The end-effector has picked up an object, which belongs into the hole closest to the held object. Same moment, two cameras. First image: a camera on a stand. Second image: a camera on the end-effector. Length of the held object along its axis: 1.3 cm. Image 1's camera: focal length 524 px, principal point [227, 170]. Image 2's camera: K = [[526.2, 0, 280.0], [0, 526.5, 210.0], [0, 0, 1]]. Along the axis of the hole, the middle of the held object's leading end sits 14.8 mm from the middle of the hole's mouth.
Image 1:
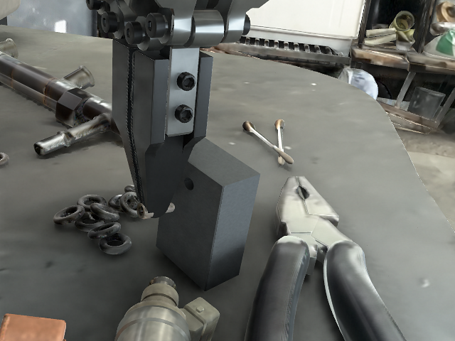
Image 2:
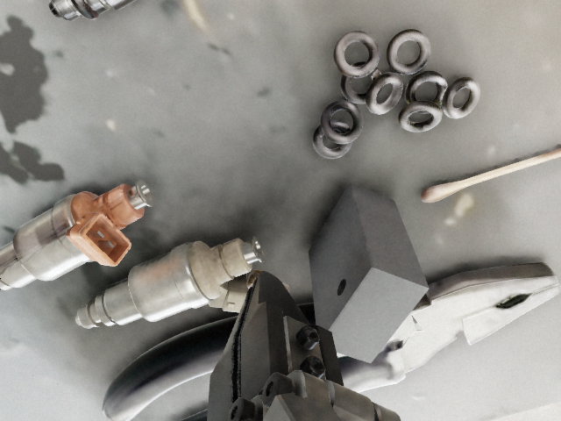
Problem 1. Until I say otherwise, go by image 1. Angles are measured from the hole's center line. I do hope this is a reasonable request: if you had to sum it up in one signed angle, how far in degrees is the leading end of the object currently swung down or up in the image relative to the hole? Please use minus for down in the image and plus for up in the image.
-10°
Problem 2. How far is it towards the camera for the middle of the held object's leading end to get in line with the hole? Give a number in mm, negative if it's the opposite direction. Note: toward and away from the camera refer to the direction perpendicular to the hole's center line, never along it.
-6.6
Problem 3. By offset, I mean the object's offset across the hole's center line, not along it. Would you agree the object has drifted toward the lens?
Yes
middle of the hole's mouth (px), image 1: [188, 183]
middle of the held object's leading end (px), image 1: [172, 206]
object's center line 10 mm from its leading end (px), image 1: [149, 209]
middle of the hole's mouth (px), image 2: [341, 287]
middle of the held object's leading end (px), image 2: [287, 291]
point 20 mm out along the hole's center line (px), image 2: [284, 266]
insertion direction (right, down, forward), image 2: [0.91, 0.35, 0.23]
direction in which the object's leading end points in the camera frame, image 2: [0.84, 0.36, 0.40]
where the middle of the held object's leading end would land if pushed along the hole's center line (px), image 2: [328, 305]
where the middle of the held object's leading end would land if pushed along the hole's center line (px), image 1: [203, 196]
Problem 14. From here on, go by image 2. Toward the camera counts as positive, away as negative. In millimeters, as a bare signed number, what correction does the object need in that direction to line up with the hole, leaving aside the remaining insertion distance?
5.8
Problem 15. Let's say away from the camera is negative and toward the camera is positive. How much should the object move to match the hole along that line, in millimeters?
+5.8 mm
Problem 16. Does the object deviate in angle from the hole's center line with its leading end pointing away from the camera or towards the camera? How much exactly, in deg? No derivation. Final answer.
10° away
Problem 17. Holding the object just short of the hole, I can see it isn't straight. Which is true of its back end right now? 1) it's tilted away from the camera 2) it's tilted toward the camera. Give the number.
2
